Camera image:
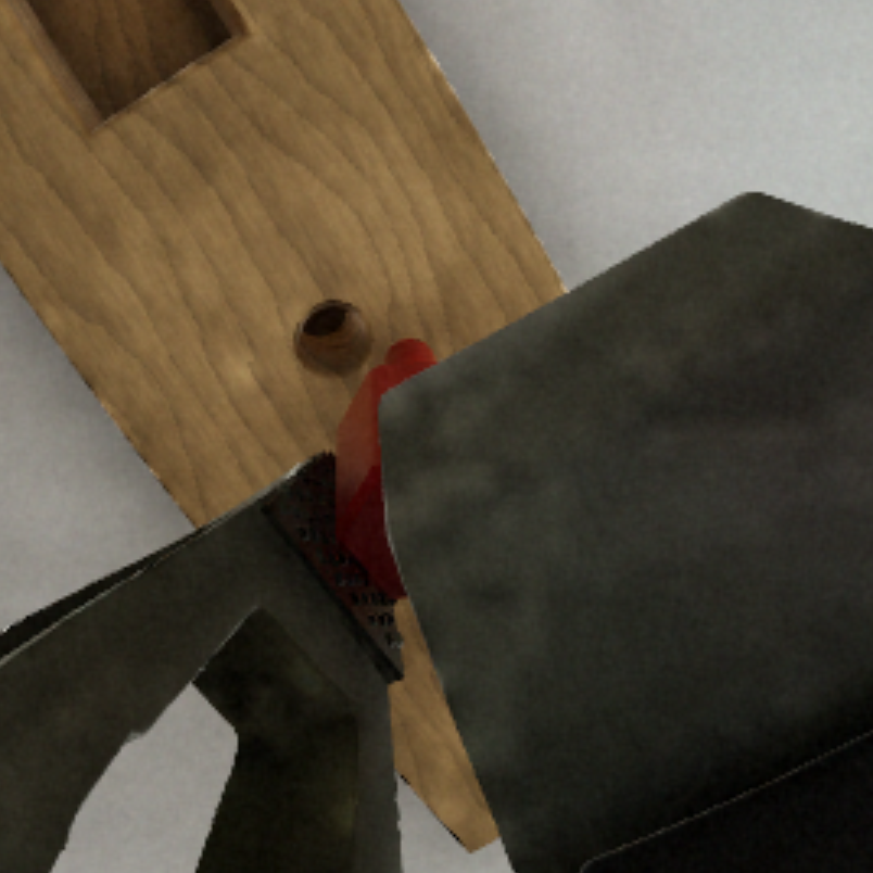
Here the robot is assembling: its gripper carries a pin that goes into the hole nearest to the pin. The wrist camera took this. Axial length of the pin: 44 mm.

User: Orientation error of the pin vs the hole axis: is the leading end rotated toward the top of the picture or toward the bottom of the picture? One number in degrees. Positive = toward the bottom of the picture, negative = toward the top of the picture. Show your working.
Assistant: Leading end at (407, 347)
10 mm back along its center line: (411, 379)
If it were straight, that would be at (421, 365)
The difference has a component of 14.7 px toward the bottom of the picture
At about 7.59 px/mm, that's 14.7 / 7.59 = 1.9 mm
Its back end leans asin(1.9 / 10) = 11° that way, so its leading end points toward the top of the picture
So: -11
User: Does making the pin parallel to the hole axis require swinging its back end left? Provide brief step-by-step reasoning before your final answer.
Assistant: Leading end at (407, 347)
10 mm back along its center line: (411, 379)
If it were straight, that would be at (421, 365)
The difference has a component of 9.2 px left
At about 7.73 px/mm, that's 9.2 / 7.73 = 1.2 mm
Its back end leans asin(1.2 / 10) = 7° that way, so its leading end points right
So: No
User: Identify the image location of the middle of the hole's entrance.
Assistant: (333, 340)
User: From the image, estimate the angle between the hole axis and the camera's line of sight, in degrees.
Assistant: 14
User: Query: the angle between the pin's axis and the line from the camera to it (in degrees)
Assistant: 24
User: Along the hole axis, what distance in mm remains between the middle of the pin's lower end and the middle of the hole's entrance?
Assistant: Hard to tell when looking along the axis: roughly 0 to 11 mm. A side view would settle it.
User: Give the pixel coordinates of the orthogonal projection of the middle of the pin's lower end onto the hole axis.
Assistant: (334, 342)
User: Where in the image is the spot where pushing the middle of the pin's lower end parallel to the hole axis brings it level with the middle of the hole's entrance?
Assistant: (405, 344)
